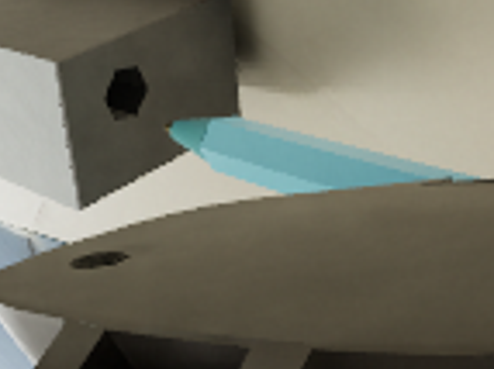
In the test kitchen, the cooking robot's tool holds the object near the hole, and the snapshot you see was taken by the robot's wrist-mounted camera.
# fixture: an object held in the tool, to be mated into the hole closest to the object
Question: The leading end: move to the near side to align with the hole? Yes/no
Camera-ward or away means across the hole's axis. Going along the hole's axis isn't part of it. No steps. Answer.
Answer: No
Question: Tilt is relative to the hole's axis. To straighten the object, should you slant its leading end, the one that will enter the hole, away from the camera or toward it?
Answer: toward
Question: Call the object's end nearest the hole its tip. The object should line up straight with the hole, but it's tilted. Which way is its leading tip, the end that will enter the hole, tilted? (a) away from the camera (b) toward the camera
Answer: a
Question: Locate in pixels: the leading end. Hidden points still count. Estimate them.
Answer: (165,126)
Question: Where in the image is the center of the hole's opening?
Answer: (126,93)
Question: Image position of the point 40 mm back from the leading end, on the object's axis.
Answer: (359,182)
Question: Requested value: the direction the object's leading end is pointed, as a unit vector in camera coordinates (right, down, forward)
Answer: [-0.59, -0.11, 0.80]
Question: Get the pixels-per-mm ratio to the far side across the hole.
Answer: 4.6
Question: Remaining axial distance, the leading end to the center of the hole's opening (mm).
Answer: 11.4 mm
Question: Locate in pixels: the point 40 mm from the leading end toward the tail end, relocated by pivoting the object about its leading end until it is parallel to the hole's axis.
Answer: (397,194)
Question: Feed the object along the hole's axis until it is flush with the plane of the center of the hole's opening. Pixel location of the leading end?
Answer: (112,110)
